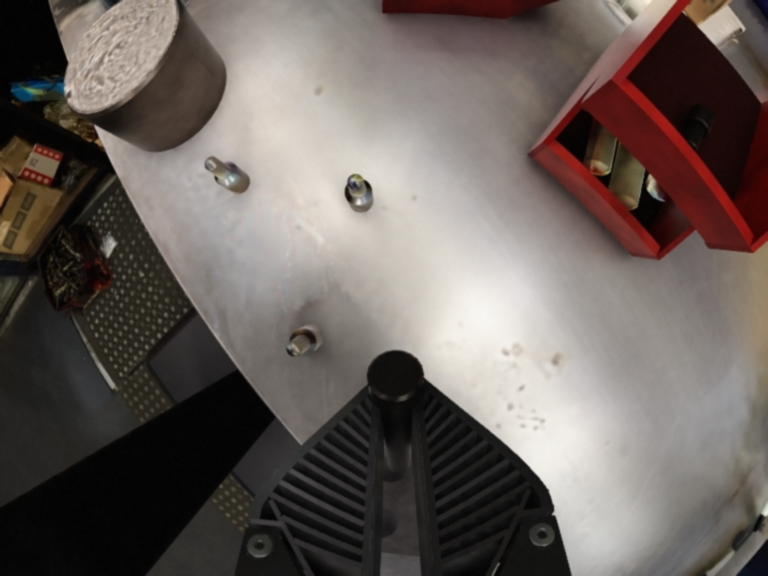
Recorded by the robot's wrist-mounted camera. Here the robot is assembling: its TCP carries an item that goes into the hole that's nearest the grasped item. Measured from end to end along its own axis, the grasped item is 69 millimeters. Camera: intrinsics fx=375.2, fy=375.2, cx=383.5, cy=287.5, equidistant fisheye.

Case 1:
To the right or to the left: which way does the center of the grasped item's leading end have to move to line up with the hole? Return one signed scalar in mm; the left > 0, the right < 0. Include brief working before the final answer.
Leading end at x=399, y=463, hole at x=390, y=468
Gap along the axis ≈ 3.5 mm
Pushed straight in, it lands at x=398, y=469
Its miss has a component of 8.8 px to the right
Scale that way ≈ 2.67 px/mm
Offset = 8.8 / 2.67 = 3.3 mm
Final answer: +3.3

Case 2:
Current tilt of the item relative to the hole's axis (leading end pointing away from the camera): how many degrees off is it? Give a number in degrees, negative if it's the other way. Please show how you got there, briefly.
If it were straight, the item would be seen about 41° from end-on
It's seen about 16° from end-on
Its tail end leans 41 - 16 = 25° nearer to the camera, so its leading end points further from the camera
Final answer: +25

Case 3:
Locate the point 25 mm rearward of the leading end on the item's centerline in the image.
x=398, y=442

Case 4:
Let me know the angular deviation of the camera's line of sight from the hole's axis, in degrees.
40

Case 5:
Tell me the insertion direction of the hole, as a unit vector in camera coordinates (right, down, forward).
[-0.01, 0.93, 0.37]

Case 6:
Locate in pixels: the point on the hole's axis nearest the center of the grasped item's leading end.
x=390, y=462
